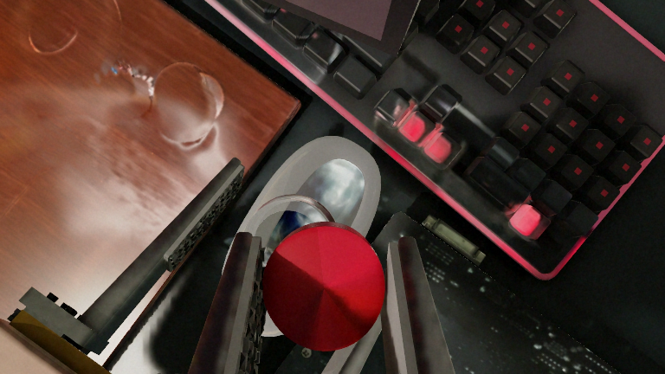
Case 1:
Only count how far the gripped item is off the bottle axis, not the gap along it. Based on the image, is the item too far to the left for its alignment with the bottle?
No

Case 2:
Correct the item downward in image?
No

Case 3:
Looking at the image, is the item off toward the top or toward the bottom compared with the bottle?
It's off toward the bottom of the image.
